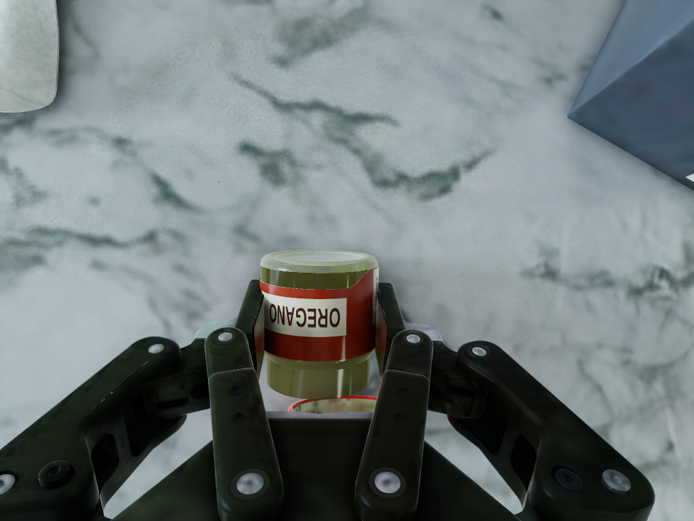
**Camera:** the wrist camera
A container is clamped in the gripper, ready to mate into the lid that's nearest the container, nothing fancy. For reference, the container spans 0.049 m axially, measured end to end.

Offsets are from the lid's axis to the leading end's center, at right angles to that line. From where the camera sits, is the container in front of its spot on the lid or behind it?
behind
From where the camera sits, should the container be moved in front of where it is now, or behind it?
in front
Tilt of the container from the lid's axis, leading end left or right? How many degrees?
left, 1°
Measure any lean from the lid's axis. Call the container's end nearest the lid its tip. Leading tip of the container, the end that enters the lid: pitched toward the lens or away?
Away
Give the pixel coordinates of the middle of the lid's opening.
(346, 405)
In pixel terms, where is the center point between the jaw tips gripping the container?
(319, 300)
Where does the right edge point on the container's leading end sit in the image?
(369, 377)
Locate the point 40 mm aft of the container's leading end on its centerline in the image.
(319, 277)
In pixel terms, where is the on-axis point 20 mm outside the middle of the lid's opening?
(345, 352)
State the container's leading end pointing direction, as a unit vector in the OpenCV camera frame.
[-0.01, 0.99, 0.14]
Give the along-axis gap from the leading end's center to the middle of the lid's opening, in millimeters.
9.9 mm
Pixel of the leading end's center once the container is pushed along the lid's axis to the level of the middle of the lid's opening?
(318, 403)
